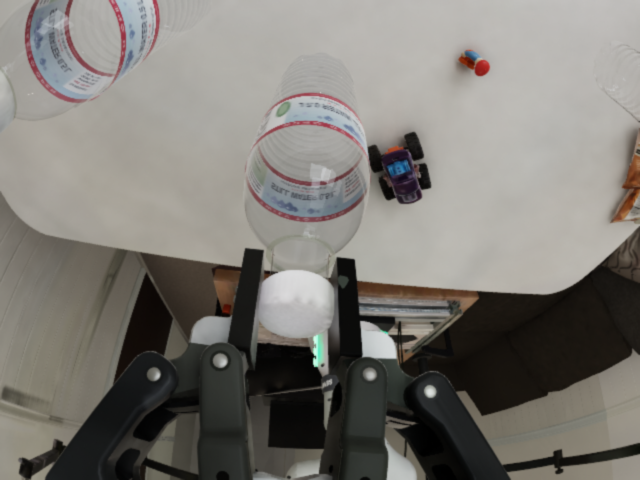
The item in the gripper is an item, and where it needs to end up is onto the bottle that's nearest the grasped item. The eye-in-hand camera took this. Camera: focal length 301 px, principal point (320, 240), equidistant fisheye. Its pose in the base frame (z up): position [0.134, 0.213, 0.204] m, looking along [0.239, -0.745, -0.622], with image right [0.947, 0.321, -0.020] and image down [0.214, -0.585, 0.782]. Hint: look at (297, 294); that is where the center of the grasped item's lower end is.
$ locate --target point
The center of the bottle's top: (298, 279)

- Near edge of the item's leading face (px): (298, 269)
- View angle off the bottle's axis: 59°
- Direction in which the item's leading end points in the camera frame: [-0.01, -0.67, 0.75]
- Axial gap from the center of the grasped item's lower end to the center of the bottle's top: 0.58 cm
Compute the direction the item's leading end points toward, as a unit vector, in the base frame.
[0.02, -0.17, -0.98]
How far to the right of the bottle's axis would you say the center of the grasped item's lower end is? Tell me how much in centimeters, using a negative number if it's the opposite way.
-0.03
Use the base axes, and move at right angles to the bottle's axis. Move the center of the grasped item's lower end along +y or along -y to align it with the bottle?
+y
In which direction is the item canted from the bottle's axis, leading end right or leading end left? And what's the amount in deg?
1° left
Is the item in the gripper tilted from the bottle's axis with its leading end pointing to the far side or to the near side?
Far side
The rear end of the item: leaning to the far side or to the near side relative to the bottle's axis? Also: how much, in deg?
10° to the near side
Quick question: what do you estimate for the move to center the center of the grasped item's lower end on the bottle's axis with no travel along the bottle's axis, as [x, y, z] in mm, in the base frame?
[-0.1, 1.6, 0.0]
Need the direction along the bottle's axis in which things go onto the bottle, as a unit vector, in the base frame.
[0.00, 0.00, -1.00]
